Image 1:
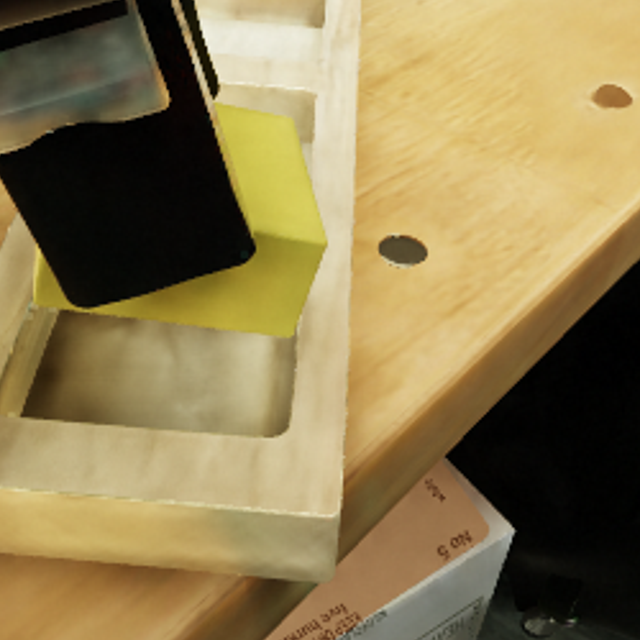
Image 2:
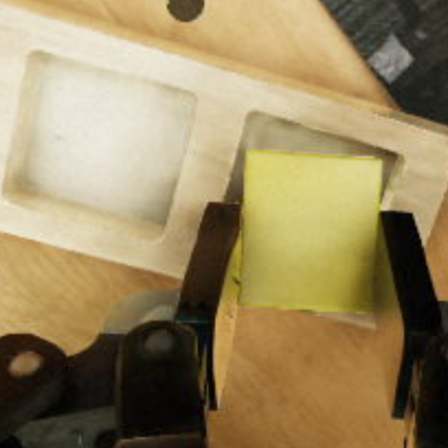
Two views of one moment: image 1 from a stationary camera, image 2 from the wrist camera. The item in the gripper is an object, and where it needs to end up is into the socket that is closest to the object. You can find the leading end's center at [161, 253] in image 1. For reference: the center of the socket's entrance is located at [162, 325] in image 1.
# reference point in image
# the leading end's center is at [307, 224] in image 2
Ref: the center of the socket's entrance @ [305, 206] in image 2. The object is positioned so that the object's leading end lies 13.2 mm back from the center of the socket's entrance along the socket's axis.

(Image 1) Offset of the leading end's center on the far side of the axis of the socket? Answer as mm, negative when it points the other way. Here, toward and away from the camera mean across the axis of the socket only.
-1

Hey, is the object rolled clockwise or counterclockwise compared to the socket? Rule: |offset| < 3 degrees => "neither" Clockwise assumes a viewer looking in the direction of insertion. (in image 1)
counterclockwise

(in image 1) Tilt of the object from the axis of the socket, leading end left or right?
left
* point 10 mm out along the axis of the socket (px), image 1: [160, 269]
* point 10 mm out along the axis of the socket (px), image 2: [305, 220]
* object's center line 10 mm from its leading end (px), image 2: [309, 228]
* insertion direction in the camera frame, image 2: [-0.02, -0.32, 0.95]
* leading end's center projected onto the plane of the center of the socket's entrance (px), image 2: [307, 205]
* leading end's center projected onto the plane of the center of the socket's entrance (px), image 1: [164, 327]
